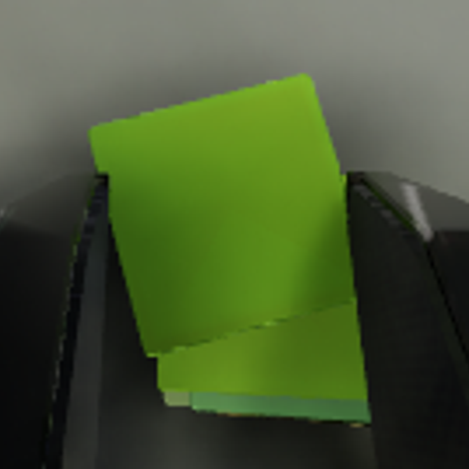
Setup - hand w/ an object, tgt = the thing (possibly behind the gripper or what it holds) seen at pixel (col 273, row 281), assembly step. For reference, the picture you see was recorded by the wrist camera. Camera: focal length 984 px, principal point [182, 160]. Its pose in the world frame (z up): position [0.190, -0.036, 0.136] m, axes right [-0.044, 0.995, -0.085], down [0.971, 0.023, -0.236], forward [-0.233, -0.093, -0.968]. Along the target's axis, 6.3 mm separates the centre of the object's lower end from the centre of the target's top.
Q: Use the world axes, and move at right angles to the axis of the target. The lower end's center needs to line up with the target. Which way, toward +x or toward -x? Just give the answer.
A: +x

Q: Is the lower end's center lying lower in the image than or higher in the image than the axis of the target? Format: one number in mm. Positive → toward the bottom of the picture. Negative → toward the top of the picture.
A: -7.0

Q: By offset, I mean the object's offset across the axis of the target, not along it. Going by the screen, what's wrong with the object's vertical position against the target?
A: It's high

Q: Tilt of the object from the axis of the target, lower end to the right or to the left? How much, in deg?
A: Hard to tell from this view: probably between 17.0 degrees left and 14.0 degrees right. I'd look again from closer, or from another side.

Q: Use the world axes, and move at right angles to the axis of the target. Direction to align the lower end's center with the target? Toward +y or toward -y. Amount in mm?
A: +y, 5.3 mm

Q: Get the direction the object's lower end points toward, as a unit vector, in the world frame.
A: [0.00, -0.12, -0.99]

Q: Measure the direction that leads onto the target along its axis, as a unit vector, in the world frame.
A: [0.00, 0.00, -1.00]

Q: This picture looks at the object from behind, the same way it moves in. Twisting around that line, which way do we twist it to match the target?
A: Clockwise.

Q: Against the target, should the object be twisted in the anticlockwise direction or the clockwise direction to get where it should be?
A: clockwise

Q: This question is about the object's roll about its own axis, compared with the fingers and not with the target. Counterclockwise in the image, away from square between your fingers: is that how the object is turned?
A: Yes

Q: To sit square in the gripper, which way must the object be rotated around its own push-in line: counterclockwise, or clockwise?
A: It must be rotated clockwise, by 17.0 degrees.

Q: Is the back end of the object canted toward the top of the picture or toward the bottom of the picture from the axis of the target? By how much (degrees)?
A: Unclear from this view: somewhere between 13.0 degrees up and 18.0 degrees down. I'd look again from closer, or from another side.

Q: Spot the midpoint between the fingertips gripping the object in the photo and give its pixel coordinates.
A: [232, 198]

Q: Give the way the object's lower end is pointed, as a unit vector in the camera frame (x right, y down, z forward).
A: [-0.03, 0.23, 0.97]

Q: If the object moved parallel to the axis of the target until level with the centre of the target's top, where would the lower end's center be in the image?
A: [230, 224]
